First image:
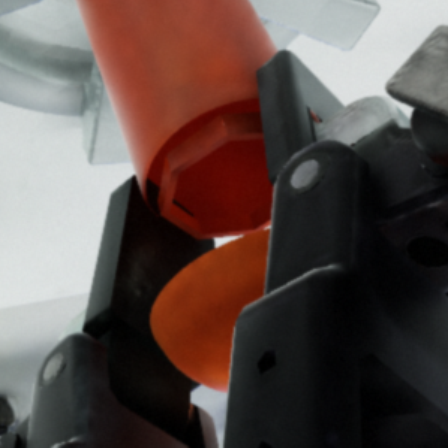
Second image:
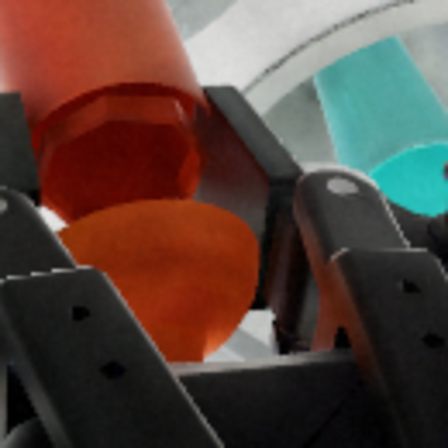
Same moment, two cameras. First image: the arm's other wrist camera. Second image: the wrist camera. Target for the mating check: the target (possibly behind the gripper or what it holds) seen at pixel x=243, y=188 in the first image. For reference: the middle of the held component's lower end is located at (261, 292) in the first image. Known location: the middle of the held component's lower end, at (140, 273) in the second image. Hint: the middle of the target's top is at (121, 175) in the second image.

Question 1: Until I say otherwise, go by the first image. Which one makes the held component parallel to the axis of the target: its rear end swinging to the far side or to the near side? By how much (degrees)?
1.2 deg to the near side

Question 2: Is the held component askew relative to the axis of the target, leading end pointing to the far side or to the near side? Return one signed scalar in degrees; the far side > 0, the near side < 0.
-1.2

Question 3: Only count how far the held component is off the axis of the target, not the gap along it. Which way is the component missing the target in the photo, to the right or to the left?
It's missing it to the left.

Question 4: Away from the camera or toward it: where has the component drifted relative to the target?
Toward it

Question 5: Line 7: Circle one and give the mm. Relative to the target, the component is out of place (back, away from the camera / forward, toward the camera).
Forward, toward the camera, 2.8 mm
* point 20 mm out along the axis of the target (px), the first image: (276, 282)
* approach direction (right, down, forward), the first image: [-0.27, -0.73, 0.63]
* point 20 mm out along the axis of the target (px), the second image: (140, 275)
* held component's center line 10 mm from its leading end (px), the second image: (149, 331)
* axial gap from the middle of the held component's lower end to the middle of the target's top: 22.3 mm
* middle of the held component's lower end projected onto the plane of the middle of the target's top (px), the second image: (118, 160)
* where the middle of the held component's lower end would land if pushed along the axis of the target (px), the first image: (224, 184)

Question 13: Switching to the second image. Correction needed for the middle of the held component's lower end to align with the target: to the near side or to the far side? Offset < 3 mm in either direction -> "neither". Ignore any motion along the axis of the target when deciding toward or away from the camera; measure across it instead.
far side

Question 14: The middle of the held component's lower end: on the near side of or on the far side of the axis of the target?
near side
